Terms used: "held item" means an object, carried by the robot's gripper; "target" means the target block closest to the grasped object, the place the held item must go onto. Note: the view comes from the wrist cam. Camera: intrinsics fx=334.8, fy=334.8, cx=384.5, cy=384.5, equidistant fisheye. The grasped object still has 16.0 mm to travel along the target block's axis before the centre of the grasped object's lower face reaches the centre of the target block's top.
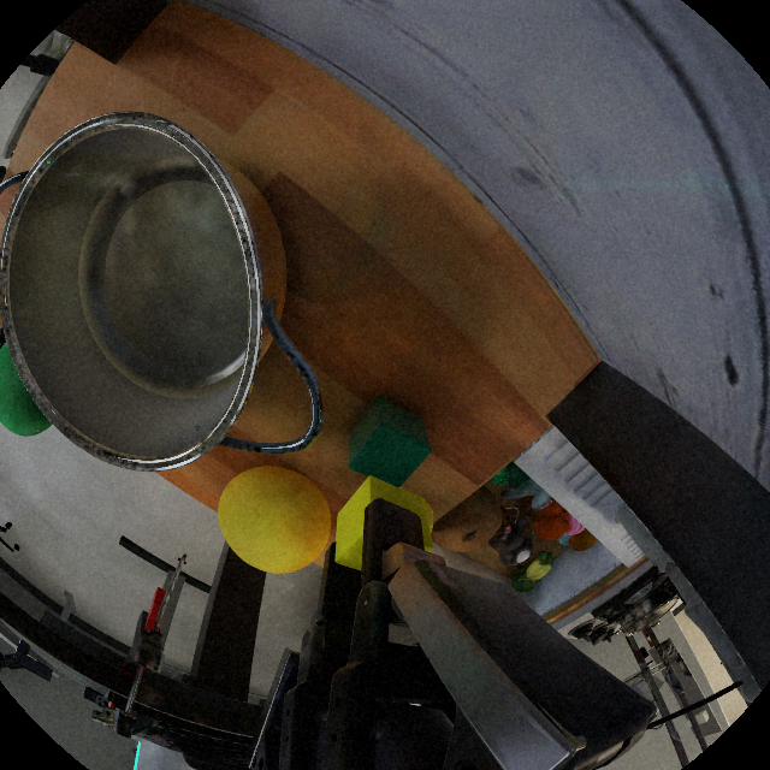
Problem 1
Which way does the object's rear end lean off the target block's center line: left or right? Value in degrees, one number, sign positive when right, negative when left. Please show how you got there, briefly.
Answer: Leading end at [380, 506]
10 mm back along its center line: [381, 522]
If it were straight, that would be at [381, 522]
The difference has a component of 0.6 px left
At about 2.32 px/mm, that's 0.6 / 2.32 = 0.3 mm
Its rear end leans asin(0.3 / 10) = 2° that way, so its leading end points right
=> -2
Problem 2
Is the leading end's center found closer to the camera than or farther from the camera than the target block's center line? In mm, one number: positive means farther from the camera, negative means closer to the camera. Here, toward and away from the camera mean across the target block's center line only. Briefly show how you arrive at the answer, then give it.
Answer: Leading end at [380, 506], target block at [390, 460]
Gap along the axis ≈ 16.0 mm
Pushed straight on, it lands at [378, 483]
Its miss has a component of 21.6 px farther from the camera
Scale that way ≈ 1.57 px/mm
Offset = 21.6 / 1.57 = 13.8 mm
=> +13.8
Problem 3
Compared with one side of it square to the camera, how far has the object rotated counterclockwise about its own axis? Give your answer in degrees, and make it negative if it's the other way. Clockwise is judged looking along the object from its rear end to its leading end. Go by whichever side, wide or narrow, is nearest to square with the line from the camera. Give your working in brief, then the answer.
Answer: Across its leading end, its midline runs from [352, 494] to [406, 516]
Square to the camera, that would run from [348, 507] to [412, 504]
So it's rolled about 34° clockwise
=> -34
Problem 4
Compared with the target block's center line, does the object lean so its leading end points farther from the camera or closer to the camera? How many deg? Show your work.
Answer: If it were straight, the object would be seen about 47° from end-on
It's seen about 46° from end-on
Its rear end leans 47 - 46 = 1° closer to the camera, so its leading end points farther from the camera
=> farther, 1 degree
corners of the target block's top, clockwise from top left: [380, 423], [433, 450], [398, 491], [347, 468]
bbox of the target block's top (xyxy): [347, 423, 433, 491]
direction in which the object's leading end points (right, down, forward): [-0.04, -0.43, 0.90]
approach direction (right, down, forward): [-0.07, -0.43, 0.90]
